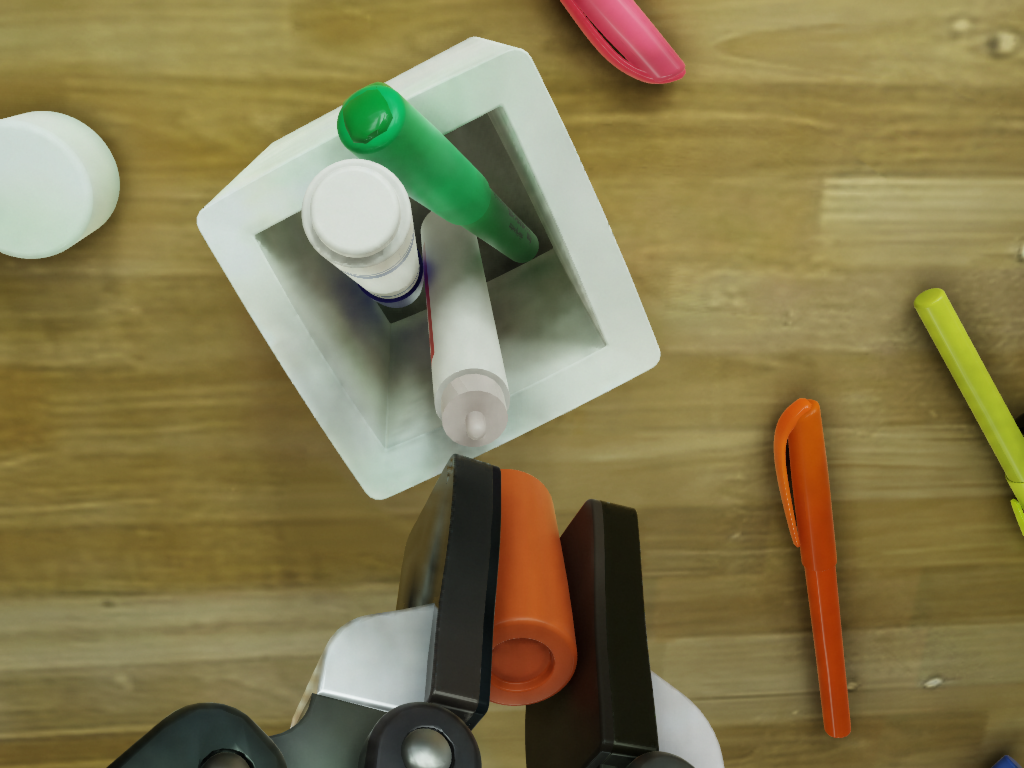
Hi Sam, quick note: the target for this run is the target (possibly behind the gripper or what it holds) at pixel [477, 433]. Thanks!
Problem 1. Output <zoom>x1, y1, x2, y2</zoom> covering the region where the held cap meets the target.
<zoom>320, 370, 620, 670</zoom>
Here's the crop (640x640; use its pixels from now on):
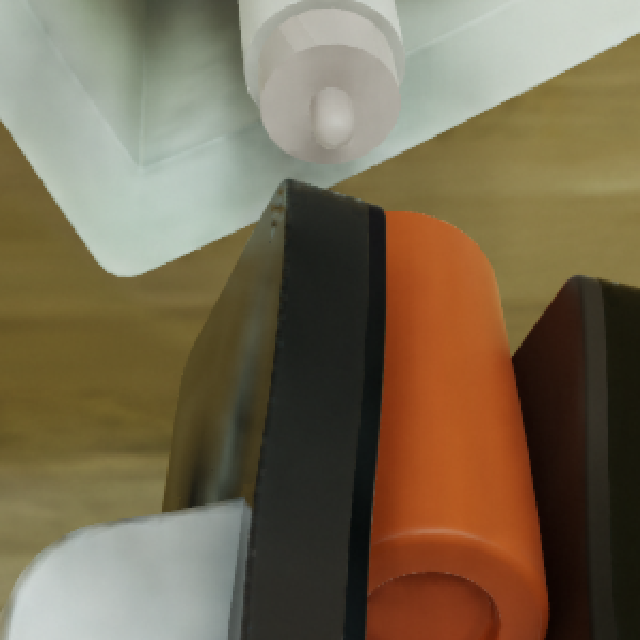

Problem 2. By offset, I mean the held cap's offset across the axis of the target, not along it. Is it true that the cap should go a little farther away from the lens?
No

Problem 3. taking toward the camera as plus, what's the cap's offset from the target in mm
-3.0 mm

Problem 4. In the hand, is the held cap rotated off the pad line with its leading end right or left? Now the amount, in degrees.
0°

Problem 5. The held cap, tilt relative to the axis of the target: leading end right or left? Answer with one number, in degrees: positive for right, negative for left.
+2

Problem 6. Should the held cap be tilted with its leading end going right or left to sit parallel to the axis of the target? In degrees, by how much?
2° left

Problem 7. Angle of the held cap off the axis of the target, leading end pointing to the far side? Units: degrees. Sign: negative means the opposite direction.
-6

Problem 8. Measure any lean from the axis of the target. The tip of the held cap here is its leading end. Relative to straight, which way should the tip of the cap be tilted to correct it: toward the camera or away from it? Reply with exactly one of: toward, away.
away
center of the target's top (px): (335,135)
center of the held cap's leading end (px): (389,301)
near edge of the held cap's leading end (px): (373,210)
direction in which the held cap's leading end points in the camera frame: [-0.07, -0.46, 0.88]
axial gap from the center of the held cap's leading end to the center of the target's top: 23.6 mm
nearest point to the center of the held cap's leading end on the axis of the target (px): (356,270)
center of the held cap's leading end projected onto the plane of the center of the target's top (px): (363,163)
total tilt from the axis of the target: 6°
